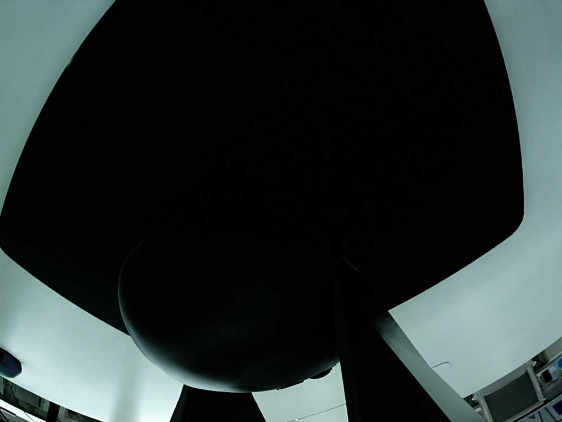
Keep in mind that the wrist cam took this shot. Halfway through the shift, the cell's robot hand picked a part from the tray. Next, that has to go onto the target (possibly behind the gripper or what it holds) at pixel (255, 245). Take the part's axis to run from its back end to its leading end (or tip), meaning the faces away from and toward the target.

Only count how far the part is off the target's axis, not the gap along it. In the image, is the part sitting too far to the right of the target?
Yes
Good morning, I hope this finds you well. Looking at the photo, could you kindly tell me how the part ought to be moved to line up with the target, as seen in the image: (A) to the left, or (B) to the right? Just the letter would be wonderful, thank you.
A
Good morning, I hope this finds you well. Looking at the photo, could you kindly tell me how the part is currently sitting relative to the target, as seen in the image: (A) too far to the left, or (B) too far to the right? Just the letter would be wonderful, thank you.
B
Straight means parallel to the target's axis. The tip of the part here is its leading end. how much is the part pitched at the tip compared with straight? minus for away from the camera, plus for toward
+8.3°
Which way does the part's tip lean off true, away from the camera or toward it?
Toward
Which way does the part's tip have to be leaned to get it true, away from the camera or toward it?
Away
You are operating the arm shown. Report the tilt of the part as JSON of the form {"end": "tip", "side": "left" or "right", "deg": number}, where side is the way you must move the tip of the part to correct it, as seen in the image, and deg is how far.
{"end": "tip", "side": "right", "deg": 5.8}
